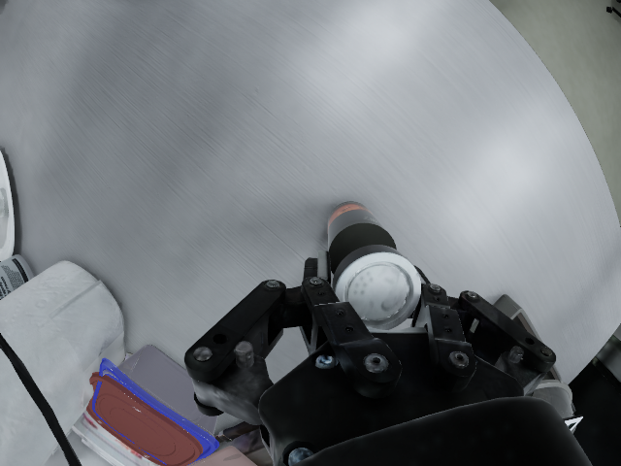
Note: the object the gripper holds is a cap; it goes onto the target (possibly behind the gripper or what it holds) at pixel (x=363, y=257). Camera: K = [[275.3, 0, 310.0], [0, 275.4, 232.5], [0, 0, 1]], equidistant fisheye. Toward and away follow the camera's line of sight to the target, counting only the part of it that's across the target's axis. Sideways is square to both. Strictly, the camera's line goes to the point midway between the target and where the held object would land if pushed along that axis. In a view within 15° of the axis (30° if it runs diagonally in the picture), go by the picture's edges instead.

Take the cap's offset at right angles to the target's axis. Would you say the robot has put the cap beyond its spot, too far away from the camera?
Yes

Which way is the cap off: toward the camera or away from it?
Away from the camera, 5 mm.

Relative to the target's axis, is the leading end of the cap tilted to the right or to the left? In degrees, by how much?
left, 3°
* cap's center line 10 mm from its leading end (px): (377, 293)
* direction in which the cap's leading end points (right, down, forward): [0.01, -0.24, 0.97]
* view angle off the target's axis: 22°
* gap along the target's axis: 27 mm
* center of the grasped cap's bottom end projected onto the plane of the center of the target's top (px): (366, 263)
